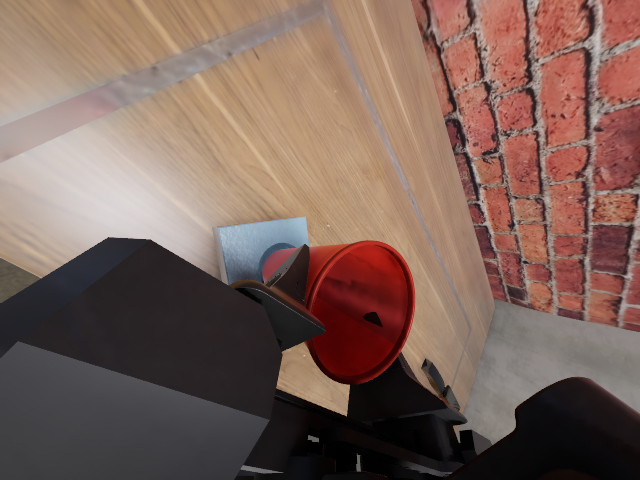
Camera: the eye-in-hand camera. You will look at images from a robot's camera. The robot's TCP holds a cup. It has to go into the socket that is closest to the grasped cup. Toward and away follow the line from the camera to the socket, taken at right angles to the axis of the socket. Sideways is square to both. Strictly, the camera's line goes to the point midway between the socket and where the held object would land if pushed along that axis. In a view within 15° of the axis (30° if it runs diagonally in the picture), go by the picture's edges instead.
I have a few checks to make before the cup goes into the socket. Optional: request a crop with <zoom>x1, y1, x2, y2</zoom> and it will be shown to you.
<zoom>200, 140, 430, 370</zoom>
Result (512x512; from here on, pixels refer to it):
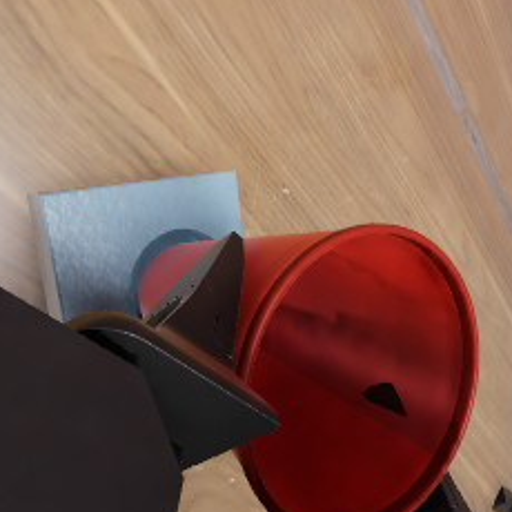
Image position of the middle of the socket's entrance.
[183, 282]
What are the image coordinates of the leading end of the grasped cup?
[189, 292]
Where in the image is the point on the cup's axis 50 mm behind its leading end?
[229, 310]
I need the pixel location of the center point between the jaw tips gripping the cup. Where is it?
[301, 305]
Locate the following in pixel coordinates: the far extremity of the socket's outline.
[224, 299]
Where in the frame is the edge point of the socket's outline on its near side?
[135, 262]
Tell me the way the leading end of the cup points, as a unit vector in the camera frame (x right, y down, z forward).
[-0.49, -0.01, 0.87]
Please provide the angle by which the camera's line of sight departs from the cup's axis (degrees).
21°
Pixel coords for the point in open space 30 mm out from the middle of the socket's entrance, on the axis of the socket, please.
[210, 292]
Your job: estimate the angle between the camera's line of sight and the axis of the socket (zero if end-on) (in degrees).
27°
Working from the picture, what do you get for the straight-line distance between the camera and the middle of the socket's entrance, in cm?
23.8 cm
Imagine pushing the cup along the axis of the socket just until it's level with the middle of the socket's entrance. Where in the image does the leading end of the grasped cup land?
[180, 288]
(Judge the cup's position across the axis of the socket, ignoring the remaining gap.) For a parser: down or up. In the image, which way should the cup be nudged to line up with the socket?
up
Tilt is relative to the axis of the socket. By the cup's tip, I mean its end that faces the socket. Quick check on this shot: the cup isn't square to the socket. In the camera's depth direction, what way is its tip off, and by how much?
Away from the camera, 7°
